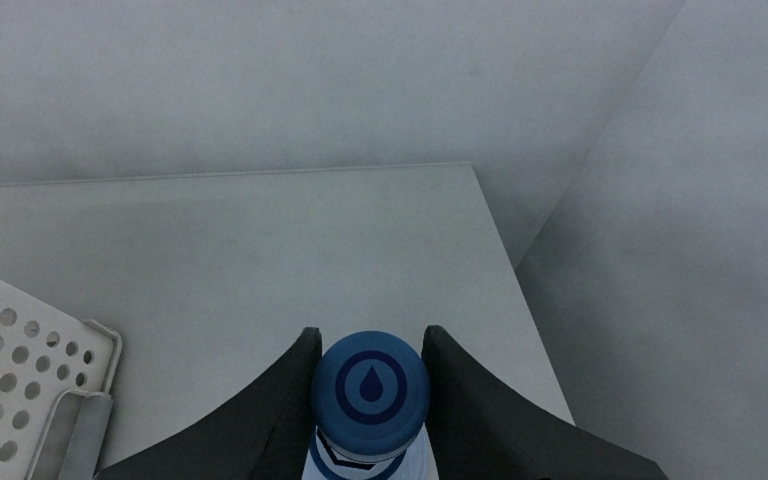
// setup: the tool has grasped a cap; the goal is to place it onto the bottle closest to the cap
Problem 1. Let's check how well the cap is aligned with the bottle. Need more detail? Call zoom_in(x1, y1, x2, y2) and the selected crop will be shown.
zoom_in(290, 270, 500, 480)
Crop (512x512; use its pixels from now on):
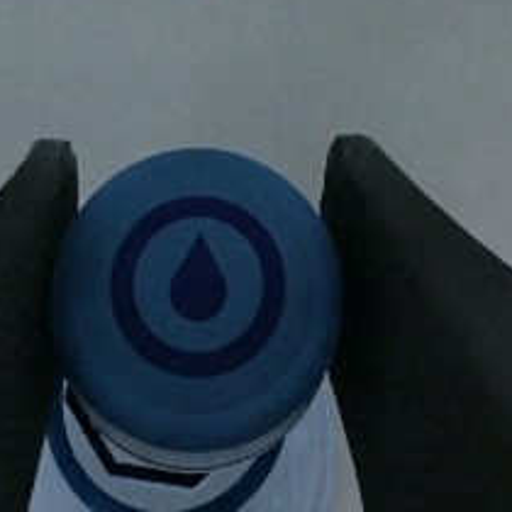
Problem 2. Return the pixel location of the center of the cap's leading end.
[195, 315]
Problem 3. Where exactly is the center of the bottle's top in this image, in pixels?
[167, 368]
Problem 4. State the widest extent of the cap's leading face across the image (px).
290 px
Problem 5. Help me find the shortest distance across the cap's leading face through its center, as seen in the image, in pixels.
271 px
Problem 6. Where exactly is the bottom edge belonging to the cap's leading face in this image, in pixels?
[192, 473]
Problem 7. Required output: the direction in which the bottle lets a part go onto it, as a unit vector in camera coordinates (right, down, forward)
[-0.05, 0.60, 0.80]
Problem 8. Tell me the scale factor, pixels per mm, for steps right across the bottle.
8.2
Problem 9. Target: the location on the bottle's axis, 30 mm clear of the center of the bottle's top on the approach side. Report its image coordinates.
[167, 304]
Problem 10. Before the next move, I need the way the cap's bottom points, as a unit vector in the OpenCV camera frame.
[-0.05, 0.61, 0.79]
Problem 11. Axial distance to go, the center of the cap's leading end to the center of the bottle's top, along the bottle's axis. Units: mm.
Unclear when looking along the axis: about 3 to 17 mm. A look from the side would help.
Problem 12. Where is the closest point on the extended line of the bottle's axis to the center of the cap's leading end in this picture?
[167, 349]
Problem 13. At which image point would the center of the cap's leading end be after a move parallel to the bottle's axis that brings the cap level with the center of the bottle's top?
[193, 336]
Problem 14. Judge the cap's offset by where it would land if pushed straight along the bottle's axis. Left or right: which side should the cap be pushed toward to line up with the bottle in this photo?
left
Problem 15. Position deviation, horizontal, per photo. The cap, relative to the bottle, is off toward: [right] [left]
Right
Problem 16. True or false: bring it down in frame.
True
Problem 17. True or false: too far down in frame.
False
